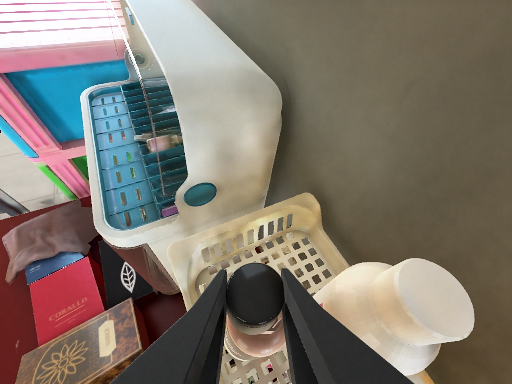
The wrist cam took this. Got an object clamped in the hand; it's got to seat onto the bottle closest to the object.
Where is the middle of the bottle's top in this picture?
[266, 308]

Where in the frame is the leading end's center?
[253, 303]

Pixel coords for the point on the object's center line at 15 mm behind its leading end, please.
[253, 294]

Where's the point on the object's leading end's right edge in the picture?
[279, 303]

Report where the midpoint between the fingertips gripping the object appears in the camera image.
[254, 278]

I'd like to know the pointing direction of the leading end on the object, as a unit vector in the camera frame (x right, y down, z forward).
[-0.02, 0.66, 0.75]

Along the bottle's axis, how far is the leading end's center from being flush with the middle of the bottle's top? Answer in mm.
Hard to tell when looking along the axis: about 1 to 15 mm. A look from the side would settle it.

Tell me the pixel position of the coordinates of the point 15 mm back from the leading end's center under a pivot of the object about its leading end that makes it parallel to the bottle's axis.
[255, 296]

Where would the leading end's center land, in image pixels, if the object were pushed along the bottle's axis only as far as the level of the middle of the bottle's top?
[251, 307]

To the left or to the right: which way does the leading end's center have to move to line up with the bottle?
right

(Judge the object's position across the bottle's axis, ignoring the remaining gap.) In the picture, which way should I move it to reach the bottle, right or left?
right

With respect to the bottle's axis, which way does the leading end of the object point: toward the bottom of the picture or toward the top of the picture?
down

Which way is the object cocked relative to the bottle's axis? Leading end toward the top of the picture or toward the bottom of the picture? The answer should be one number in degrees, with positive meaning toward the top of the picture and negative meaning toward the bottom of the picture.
-4.1

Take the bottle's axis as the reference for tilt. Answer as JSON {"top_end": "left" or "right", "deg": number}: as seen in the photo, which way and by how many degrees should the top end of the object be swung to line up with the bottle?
{"top_end": "right", "deg": 4.0}

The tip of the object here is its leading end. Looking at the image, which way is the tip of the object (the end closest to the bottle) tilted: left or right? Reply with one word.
right

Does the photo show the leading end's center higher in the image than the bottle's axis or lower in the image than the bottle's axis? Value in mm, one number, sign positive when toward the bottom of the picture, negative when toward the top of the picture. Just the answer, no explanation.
-0.6

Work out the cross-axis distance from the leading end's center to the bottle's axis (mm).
7.8 mm
